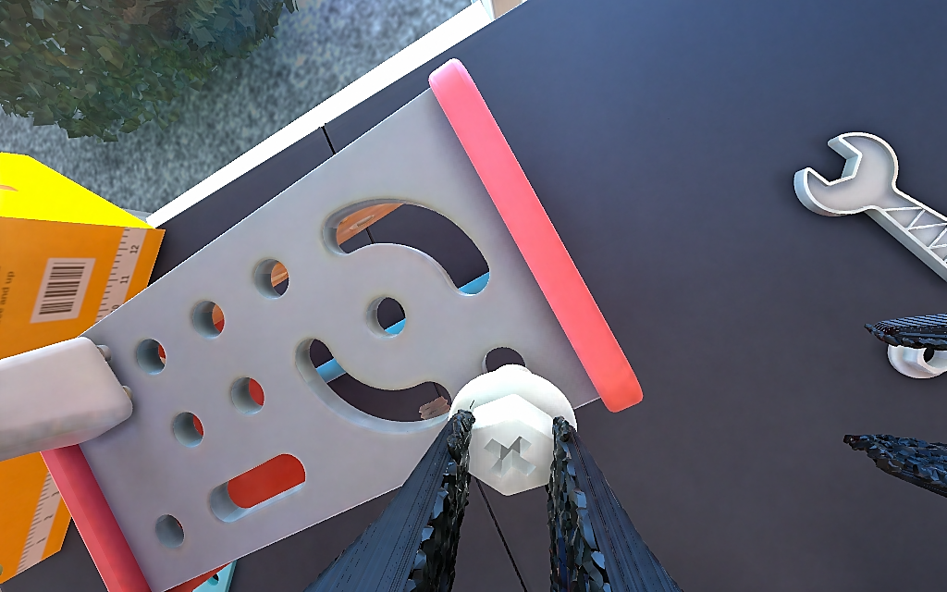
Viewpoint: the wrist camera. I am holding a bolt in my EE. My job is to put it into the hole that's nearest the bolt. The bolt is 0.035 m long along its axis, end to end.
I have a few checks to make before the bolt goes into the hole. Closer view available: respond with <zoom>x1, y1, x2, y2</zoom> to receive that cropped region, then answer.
<zoom>460, 310, 620, 470</zoom>
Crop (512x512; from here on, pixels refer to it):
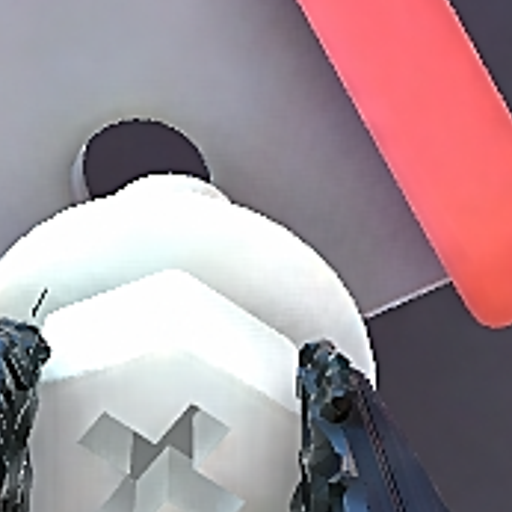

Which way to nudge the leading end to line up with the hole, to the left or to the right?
left

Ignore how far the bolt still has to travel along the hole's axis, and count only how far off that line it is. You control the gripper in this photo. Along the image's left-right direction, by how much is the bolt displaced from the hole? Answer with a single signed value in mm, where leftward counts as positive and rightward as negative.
-5 mm

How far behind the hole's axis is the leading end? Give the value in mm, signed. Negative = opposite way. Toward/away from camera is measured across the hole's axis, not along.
1

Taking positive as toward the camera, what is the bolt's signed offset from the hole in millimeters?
-1 mm

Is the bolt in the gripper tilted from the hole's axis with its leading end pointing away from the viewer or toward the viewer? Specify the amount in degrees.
toward, 11°

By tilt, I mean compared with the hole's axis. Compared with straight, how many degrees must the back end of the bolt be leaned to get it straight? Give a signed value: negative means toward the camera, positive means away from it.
-11°
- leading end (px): (173, 227)
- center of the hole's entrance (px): (140, 190)
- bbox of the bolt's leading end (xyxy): [108, 168, 239, 285]
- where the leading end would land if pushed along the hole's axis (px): (177, 215)
